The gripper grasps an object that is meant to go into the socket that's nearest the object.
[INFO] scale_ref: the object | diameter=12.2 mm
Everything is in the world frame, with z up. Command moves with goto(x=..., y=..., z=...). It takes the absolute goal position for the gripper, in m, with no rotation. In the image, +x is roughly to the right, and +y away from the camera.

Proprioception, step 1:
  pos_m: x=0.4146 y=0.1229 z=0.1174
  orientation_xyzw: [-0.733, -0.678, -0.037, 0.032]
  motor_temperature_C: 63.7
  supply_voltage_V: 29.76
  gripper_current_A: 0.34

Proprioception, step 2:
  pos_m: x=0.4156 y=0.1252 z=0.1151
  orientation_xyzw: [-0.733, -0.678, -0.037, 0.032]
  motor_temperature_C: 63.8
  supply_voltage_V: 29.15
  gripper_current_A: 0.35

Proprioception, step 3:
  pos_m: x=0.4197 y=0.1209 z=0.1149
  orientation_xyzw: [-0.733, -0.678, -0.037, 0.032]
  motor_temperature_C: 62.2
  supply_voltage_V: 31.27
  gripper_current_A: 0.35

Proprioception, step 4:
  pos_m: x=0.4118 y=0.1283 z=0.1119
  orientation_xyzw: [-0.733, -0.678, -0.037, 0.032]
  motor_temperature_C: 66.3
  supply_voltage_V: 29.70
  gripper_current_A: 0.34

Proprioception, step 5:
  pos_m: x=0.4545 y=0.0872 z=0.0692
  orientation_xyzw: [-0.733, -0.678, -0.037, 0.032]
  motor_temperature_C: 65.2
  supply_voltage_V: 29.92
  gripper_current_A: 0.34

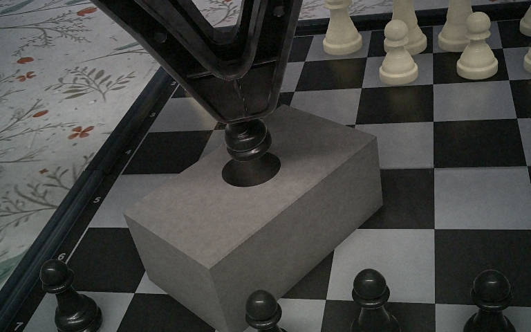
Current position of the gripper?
x=0.4545 y=0.0872 z=0.0692
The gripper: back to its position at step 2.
goto(x=0.4156, y=0.1252, z=0.1151)
